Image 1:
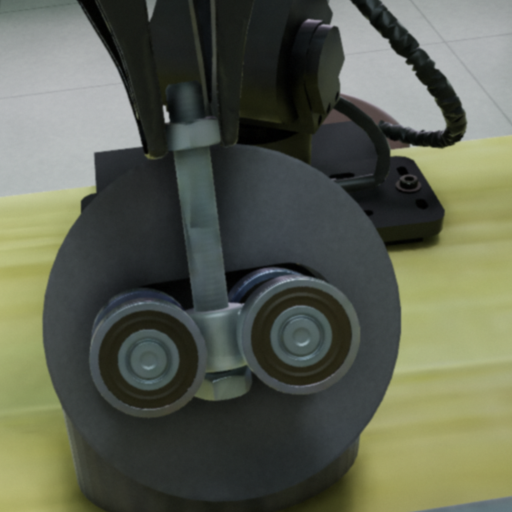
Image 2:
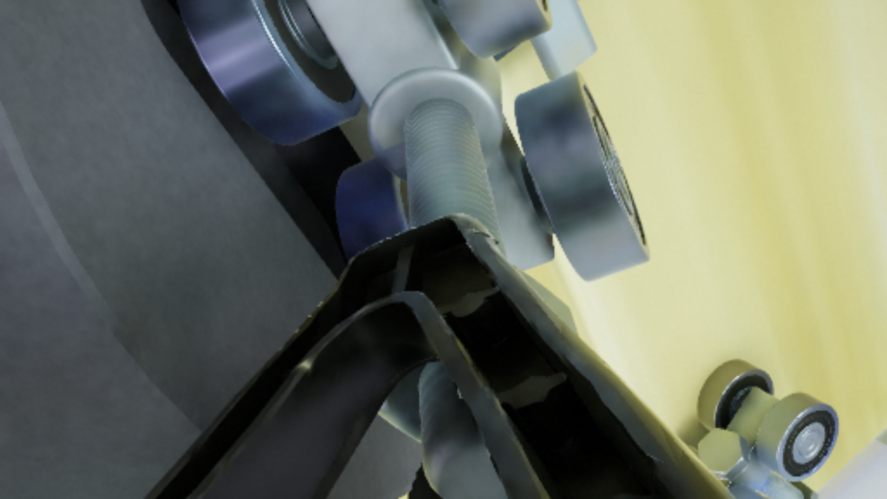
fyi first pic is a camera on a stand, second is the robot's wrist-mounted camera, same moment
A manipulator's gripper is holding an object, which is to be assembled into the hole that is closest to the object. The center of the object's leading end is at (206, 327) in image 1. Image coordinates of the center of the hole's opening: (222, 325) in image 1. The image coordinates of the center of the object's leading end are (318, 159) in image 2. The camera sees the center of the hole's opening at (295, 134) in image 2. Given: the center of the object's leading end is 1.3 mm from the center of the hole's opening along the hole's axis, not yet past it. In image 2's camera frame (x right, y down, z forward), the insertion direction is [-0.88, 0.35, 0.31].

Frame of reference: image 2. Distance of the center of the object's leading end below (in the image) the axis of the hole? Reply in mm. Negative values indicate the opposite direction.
5

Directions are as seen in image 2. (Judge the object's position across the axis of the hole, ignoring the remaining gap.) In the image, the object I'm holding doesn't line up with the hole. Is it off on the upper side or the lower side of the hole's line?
lower

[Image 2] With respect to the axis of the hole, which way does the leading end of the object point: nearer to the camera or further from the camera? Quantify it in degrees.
1° nearer

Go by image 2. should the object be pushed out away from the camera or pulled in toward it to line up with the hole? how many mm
pulled in toward the camera, 2 mm

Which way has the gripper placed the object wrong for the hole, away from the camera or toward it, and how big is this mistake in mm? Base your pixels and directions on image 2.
Away from the camera, 2 mm.
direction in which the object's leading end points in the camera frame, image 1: [0.01, -0.10, 0.99]
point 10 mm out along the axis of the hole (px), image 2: (344, 111)
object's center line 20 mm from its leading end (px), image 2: (419, 114)
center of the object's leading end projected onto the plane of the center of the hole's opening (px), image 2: (312, 161)
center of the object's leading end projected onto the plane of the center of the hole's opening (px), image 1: (206, 327)

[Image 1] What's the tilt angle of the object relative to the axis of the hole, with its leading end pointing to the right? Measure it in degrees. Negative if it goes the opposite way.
1
